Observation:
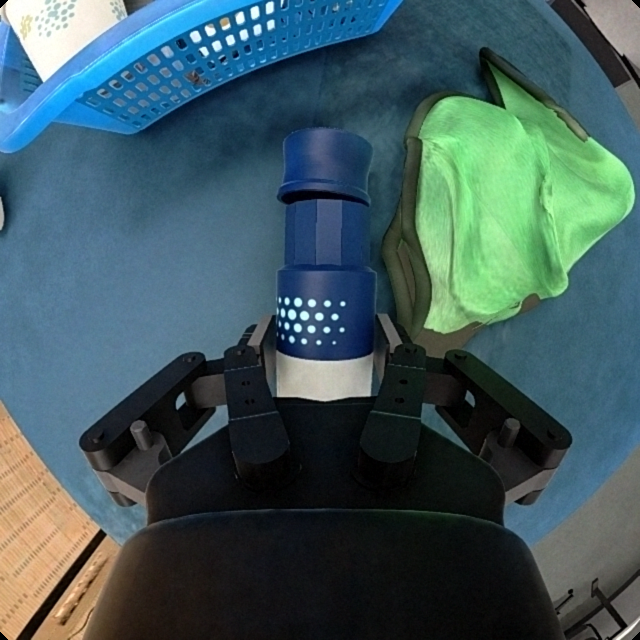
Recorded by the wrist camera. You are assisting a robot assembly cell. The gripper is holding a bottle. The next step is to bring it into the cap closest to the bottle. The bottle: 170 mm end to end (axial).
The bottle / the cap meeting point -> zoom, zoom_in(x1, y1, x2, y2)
zoom_in(40, 90, 410, 460)
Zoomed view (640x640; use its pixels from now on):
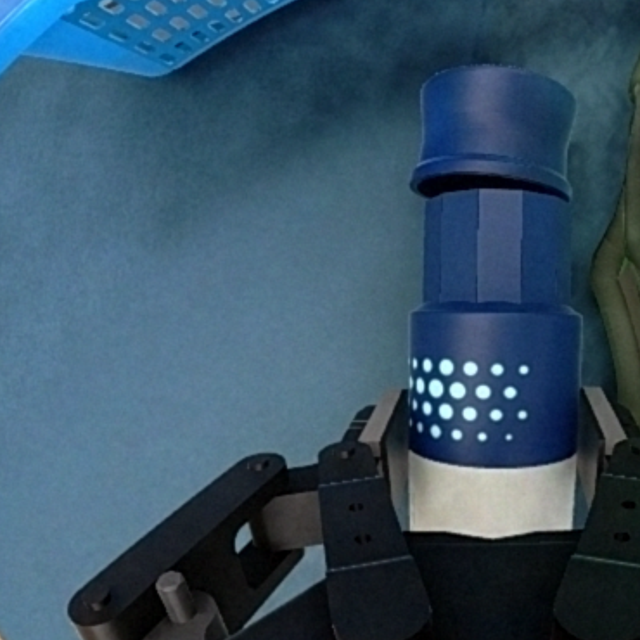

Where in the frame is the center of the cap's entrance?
(489, 195)

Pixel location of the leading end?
(498, 205)

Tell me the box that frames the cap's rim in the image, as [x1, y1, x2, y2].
[416, 174, 563, 211]

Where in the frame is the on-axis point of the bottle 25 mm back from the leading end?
(496, 292)

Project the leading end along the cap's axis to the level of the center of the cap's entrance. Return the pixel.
(499, 191)

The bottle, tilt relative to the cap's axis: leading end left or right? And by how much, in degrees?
4 deg left

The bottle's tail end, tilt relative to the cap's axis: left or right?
Right

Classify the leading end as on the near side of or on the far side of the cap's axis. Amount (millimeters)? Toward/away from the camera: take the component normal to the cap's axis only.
Can't tell exactly from this view: somewhere between 9 mm to the near side and 1 mm to the far side. I'd look again from closer, or from another side.

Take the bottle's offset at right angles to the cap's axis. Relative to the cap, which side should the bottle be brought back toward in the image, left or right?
Left

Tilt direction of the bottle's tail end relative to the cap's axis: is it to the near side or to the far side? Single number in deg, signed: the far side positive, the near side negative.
0
